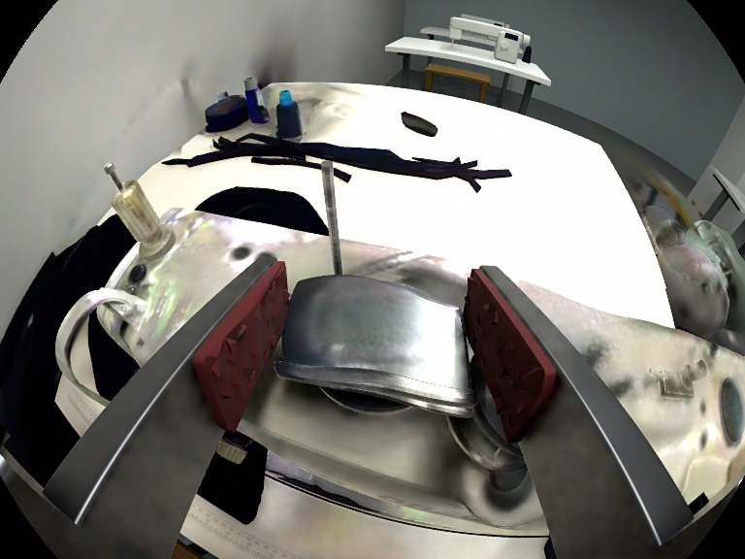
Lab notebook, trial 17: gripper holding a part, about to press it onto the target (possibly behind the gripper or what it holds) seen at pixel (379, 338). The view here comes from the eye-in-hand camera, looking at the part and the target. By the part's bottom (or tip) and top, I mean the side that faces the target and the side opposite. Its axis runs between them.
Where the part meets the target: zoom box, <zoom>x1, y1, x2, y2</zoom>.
<zoom>260, 220, 530, 490</zoom>
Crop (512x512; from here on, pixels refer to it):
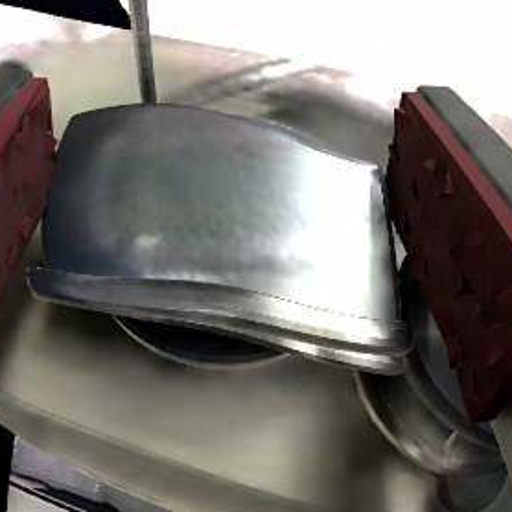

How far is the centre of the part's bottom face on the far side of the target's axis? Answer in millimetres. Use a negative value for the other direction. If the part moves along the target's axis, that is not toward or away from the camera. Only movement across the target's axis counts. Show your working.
Bottom at (225, 223), target at (227, 224)
Gap along the axis ≈ 4.8 mm
Pushed straight on, it lands at (224, 236)
Its miss has a component of 11.9 px towards the camera
Scale that way ≈ 6.55 px/mm
Offset = 11.9 / 6.55 = 1.8 mm
Answer: -1.8
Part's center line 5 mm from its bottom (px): (226, 207)
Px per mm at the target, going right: 7.1
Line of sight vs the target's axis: 23°
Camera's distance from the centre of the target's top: 7.8 cm
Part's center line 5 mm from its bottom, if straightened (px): (226, 207)
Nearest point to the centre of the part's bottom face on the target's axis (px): (227, 210)
